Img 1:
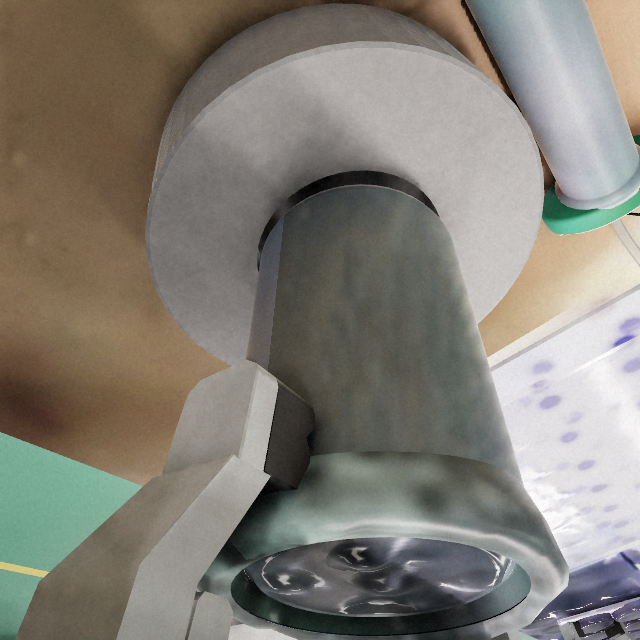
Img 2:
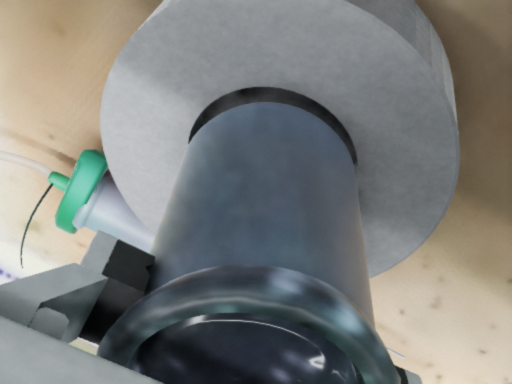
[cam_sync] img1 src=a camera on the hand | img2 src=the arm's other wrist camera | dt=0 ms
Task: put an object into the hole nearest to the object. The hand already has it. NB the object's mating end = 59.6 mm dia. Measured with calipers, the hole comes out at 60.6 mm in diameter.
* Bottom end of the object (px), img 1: [356, 264]
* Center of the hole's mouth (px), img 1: [351, 257]
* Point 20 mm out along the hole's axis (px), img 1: [363, 297]
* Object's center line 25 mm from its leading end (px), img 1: [360, 321]
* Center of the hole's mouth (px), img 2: [270, 164]
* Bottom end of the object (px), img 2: [267, 177]
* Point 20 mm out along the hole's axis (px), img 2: [259, 198]
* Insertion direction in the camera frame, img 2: [0.20, -0.59, 0.78]
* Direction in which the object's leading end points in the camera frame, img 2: [0.07, -0.53, 0.84]
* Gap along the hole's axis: 6 mm
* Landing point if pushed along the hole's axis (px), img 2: [270, 168]
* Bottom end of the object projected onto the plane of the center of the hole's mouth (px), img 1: [353, 253]
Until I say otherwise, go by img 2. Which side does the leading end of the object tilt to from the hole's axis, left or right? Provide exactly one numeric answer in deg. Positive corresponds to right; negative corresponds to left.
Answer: -6
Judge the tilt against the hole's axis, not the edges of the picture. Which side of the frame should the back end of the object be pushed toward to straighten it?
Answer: Left
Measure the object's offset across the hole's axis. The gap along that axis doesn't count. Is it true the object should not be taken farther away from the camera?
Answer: Yes
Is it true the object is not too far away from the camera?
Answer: No
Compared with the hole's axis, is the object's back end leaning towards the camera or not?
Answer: Yes
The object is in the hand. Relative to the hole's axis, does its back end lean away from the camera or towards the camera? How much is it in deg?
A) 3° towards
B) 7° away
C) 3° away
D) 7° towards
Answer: D
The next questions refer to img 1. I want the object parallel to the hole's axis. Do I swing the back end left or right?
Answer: Right
